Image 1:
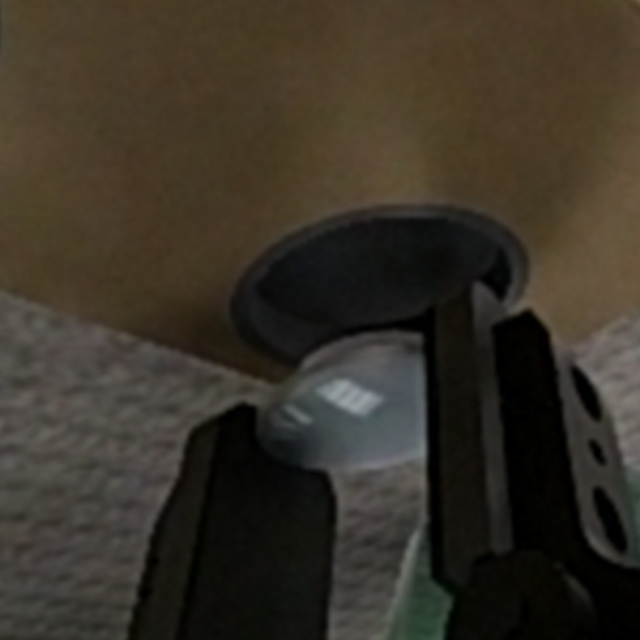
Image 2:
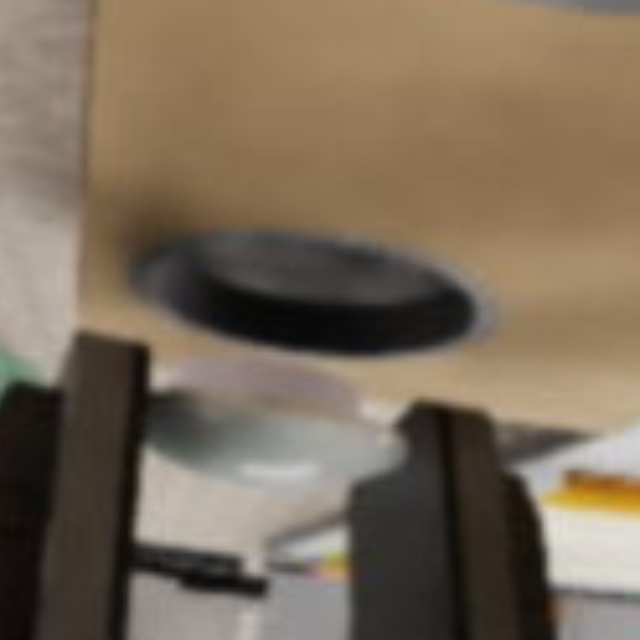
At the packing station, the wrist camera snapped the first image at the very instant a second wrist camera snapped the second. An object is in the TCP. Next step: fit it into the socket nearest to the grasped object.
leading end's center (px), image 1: (370, 370)
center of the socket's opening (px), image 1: (384, 296)
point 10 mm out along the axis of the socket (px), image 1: (395, 364)
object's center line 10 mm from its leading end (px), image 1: (382, 444)
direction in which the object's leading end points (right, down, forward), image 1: [-0.22, -0.75, 0.63]
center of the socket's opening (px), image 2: (312, 305)
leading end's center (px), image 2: (267, 382)
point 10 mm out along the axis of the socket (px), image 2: (302, 397)
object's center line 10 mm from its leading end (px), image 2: (254, 479)
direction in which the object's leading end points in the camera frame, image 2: [0.12, -0.92, 0.37]
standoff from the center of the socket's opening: 9 mm
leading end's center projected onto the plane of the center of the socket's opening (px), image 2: (277, 298)
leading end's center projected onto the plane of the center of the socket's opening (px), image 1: (361, 309)
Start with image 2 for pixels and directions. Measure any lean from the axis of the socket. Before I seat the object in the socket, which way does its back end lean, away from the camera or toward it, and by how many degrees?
Away from the camera, by 1.9 degrees.
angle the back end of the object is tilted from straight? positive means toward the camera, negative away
-1.9°
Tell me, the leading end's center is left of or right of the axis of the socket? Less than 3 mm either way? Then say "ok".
left
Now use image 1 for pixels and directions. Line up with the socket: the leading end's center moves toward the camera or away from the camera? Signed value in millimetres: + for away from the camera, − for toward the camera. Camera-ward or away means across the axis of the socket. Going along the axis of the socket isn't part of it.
-2
